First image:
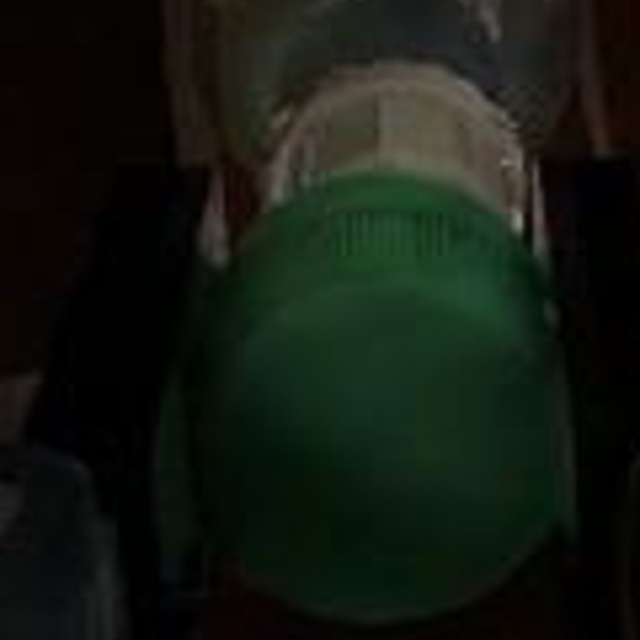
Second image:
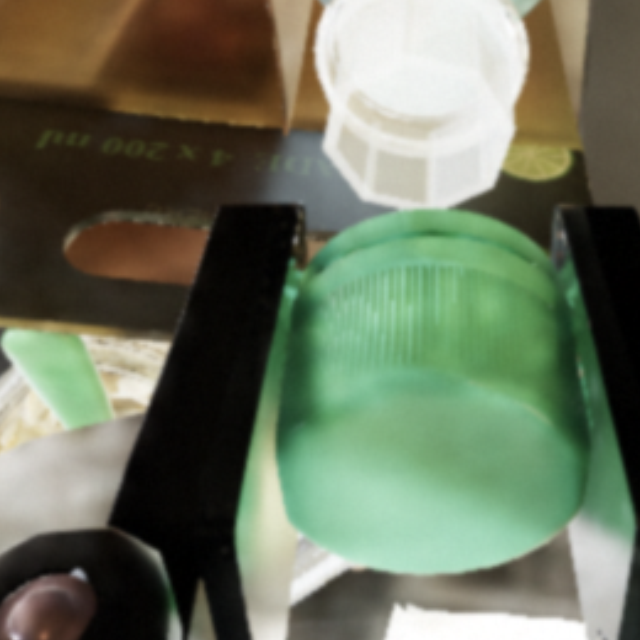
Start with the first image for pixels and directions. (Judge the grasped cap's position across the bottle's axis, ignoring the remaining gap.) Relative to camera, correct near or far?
Far
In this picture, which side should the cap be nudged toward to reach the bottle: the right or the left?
It should be nudged toward the right.
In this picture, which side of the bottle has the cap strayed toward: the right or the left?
It has strayed toward the left.
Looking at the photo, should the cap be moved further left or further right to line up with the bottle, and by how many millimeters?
Further right, 1.7 mm
